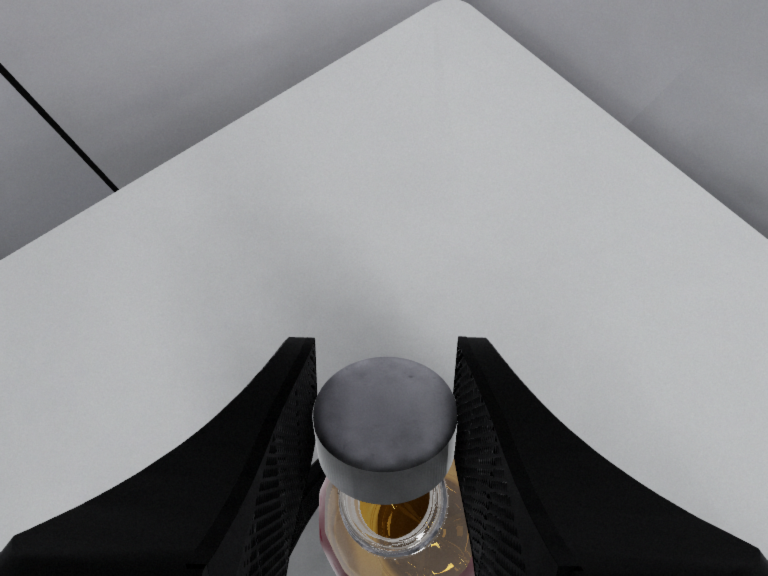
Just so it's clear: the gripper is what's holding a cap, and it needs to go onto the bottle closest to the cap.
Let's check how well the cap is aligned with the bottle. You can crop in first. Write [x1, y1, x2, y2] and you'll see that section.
[280, 266, 590, 576]
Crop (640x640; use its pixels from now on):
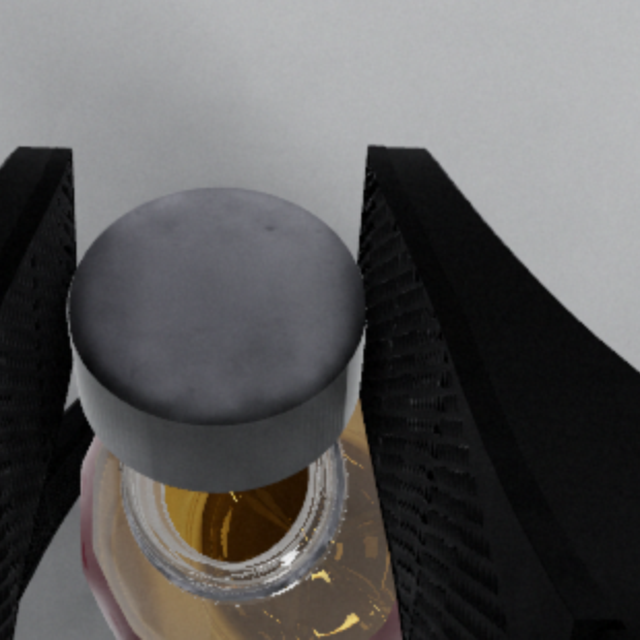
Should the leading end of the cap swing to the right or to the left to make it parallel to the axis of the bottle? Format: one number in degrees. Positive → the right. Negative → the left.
5
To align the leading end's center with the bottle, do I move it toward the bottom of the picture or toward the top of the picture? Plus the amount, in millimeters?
7 mm down
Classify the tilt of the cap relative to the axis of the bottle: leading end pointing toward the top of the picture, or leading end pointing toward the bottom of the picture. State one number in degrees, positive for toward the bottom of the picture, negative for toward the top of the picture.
27
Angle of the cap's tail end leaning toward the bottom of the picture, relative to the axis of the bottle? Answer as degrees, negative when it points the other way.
-27
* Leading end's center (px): [219, 365]
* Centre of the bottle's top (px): [221, 464]
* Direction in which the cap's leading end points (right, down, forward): [0.02, 0.79, 0.61]
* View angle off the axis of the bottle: 9°
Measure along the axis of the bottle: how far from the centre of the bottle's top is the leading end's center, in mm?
Can't tell exactly when looking along the axis: roughly 17 to 33 mm. A look from the side would settle it.
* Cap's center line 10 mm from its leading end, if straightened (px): [207, 347]
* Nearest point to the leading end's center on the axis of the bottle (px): [193, 439]
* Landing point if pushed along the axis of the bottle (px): [243, 401]
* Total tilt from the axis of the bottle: 27°
